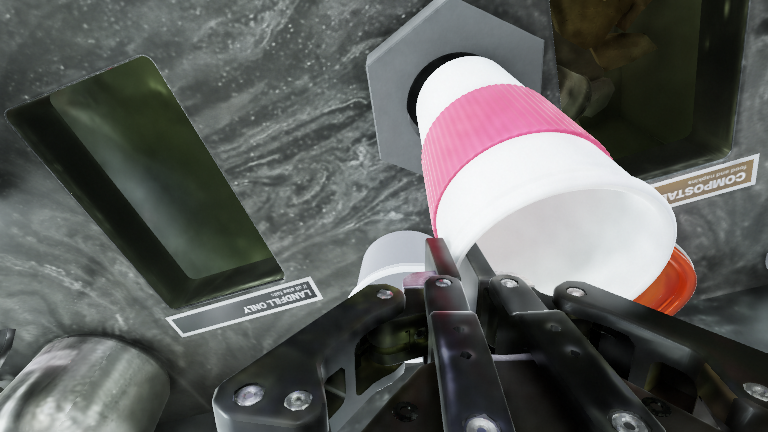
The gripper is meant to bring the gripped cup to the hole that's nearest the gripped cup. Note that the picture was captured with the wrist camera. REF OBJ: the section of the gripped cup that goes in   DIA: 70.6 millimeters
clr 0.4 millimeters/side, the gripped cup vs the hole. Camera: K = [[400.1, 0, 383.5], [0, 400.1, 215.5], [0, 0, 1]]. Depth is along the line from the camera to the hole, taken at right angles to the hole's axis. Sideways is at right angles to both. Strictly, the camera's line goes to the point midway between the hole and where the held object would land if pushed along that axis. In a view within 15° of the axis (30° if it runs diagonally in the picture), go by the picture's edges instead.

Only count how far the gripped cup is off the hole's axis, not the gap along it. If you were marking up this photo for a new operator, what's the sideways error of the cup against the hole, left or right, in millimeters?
Right, 4.5 mm
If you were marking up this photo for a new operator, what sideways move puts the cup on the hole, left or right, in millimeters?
Left, 4.5 mm
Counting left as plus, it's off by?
-4.5 mm
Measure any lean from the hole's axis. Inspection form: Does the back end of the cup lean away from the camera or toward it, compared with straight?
The back end leans 9° away from the camera.
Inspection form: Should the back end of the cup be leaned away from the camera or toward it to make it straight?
The back end should be leaned 9° toward the camera.
